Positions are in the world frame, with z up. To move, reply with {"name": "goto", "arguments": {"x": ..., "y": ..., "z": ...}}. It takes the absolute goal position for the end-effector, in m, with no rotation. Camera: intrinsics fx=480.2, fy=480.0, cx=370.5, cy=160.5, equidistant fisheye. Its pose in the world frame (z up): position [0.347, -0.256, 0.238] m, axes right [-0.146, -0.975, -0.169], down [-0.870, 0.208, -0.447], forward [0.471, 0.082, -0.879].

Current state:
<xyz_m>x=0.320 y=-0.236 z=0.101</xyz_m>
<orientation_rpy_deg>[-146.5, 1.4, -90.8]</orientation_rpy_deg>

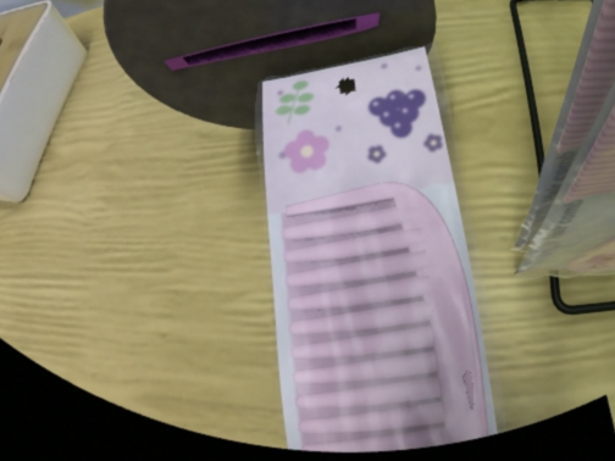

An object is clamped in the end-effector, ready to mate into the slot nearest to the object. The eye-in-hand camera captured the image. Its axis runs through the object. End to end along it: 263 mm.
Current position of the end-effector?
x=0.320 y=-0.236 z=0.101

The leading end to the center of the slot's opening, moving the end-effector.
{"name": "goto", "arguments": {"x": 0.332, "y": -0.210, "z": 0.106}}

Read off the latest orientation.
[-146.5, 1.4, -90.8]
